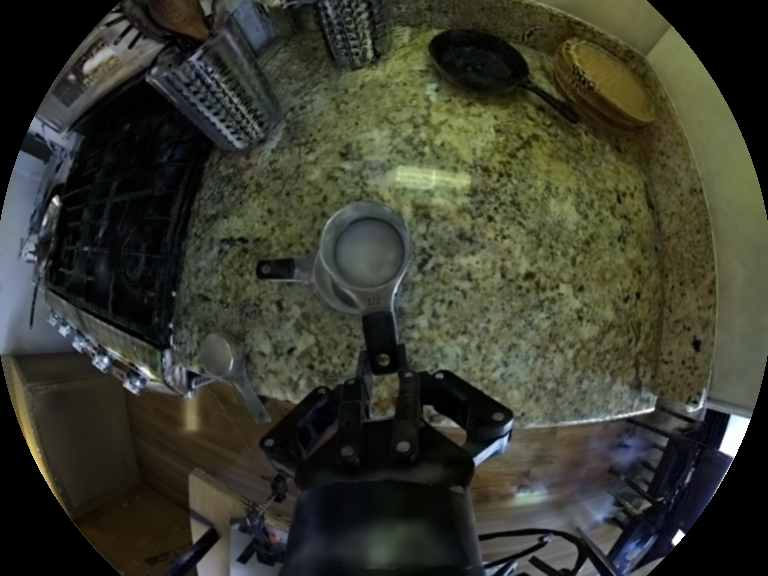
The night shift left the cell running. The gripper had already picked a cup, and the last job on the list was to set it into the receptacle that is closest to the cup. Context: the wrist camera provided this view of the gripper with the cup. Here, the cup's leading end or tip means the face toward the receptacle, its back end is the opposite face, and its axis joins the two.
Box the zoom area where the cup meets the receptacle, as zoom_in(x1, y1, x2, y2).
zoom_in(240, 120, 470, 350)
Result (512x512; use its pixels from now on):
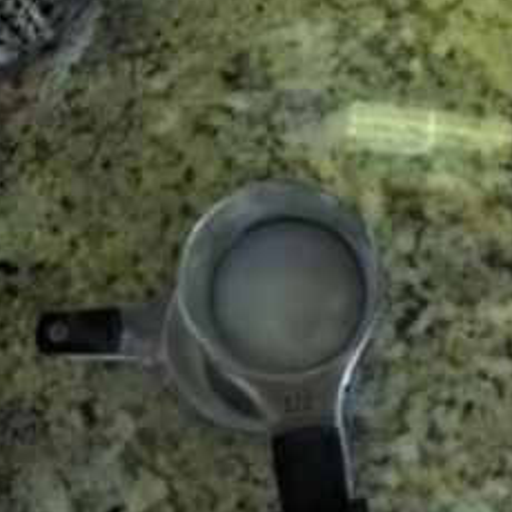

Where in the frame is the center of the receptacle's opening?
(262, 330)

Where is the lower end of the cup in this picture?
(287, 294)

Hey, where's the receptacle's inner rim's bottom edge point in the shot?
(261, 432)

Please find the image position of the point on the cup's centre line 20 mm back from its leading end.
(282, 285)

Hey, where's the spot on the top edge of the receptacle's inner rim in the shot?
(263, 232)

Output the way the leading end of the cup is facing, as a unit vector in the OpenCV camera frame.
[0.04, 0.02, 1.00]

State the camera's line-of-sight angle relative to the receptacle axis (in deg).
13

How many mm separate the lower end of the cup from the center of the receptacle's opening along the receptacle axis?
Hard to tell when looking along the axis: probably 0 to 16 mm. A look from the side would help.

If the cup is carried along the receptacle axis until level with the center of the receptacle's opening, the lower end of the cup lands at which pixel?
(290, 299)

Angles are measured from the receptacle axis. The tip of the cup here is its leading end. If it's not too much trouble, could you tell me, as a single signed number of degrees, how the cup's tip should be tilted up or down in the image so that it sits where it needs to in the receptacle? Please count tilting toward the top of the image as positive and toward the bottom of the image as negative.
-3°

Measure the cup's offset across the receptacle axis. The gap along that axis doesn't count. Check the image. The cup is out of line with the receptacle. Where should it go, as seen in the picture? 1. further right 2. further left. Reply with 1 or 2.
2

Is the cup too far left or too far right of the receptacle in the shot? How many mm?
Right, 11.6 mm

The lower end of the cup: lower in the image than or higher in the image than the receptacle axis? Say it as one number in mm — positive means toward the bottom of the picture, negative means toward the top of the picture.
-12.7

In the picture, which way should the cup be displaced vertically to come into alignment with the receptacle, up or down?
Down
